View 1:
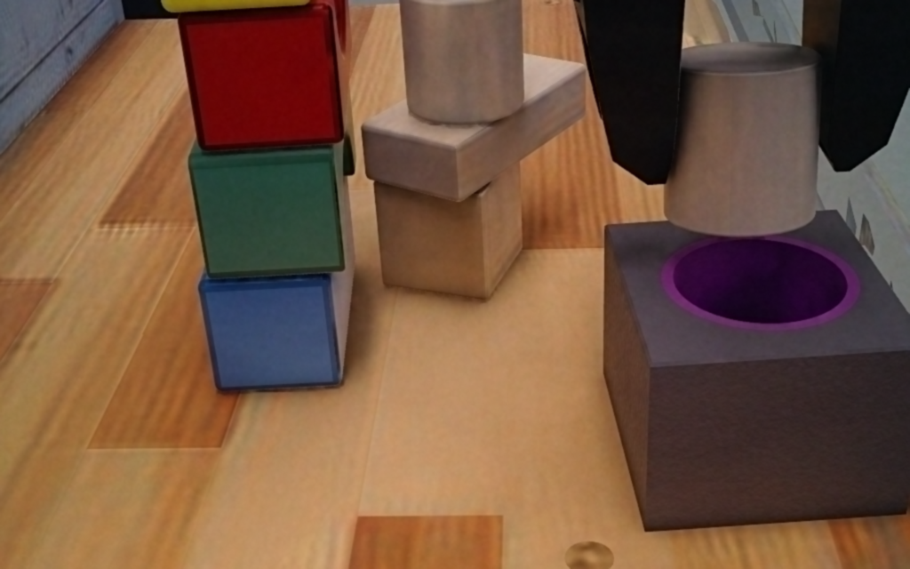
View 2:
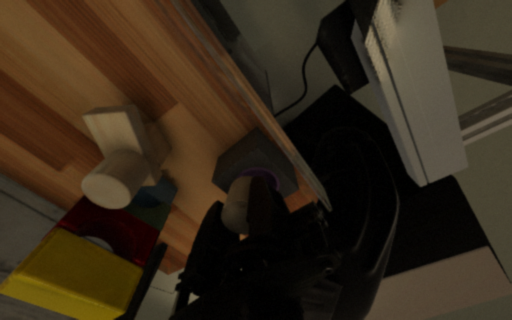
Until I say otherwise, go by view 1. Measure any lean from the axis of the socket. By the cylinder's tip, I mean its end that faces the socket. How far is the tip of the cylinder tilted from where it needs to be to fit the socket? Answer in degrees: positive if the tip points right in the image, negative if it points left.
+2°
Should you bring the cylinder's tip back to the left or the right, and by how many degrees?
The left, 2°
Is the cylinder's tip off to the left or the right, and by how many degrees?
The right, 2°
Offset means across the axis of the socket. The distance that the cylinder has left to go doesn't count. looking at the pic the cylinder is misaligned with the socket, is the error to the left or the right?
to the left
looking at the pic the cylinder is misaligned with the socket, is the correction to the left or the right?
to the right
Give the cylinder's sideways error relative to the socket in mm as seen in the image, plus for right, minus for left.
-4.7 mm
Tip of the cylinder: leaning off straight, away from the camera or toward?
Toward
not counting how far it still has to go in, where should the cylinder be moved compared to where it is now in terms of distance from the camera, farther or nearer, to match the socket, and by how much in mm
nearer, 5.7 mm
